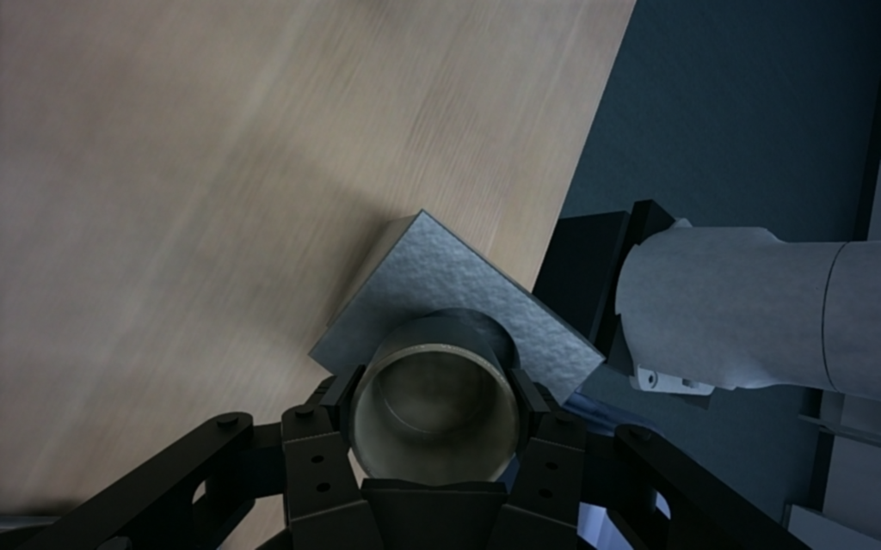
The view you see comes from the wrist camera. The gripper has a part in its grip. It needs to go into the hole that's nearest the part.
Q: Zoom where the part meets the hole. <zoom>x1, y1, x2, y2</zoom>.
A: <zoom>300, 230, 600, 530</zoom>
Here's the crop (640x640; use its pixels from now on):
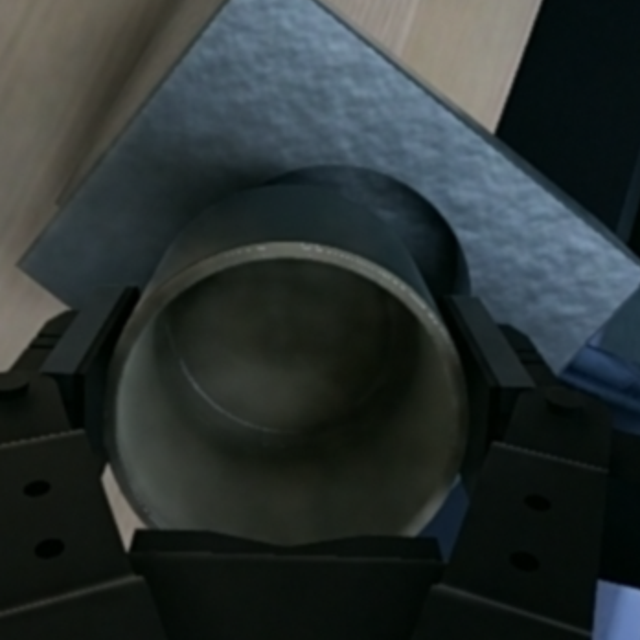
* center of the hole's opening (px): (334,296)
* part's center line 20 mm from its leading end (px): (286,364)
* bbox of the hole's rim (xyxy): [200, 164, 471, 423]
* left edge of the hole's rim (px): (200,279)
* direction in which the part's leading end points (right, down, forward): [-0.01, -0.14, 0.99]
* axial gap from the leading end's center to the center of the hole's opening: 13.1 mm
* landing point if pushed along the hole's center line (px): (292,293)
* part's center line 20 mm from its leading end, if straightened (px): (278,363)

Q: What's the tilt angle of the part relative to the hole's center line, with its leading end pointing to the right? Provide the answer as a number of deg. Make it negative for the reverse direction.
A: -4
